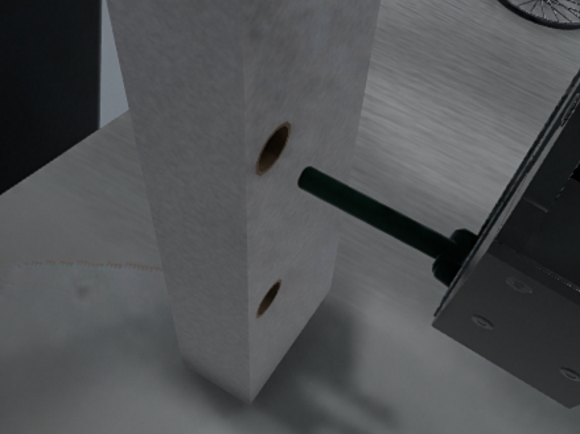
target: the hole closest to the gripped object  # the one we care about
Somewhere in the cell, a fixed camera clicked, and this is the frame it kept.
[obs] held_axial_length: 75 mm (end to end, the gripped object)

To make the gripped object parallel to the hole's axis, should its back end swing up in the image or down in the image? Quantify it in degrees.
0°

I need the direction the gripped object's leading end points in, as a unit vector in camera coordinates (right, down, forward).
[-0.87, -0.49, 0.11]

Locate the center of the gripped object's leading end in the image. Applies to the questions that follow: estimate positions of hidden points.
x=301, y=174

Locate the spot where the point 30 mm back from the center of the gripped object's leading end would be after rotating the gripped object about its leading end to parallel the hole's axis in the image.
x=449, y=257

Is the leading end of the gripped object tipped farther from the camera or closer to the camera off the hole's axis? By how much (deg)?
closer, 4°

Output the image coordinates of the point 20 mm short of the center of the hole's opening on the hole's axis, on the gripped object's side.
x=371, y=203

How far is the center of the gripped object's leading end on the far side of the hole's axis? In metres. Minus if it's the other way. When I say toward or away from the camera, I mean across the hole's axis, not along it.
+0.0035

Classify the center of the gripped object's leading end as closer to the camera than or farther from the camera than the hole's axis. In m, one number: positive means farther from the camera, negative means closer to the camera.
+0.0035

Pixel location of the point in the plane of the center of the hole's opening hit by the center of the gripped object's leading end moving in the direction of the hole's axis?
x=274, y=160

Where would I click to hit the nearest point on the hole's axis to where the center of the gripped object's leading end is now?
x=300, y=163

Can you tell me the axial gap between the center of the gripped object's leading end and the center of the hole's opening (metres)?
0.0057 m

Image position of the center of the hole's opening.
x=273, y=148

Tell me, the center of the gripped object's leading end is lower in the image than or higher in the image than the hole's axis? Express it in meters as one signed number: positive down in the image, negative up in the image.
+0.0017

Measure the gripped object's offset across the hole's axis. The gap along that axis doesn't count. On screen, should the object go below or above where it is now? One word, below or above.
above

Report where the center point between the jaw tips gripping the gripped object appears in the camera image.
x=530, y=303

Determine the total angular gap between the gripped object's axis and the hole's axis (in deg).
4°
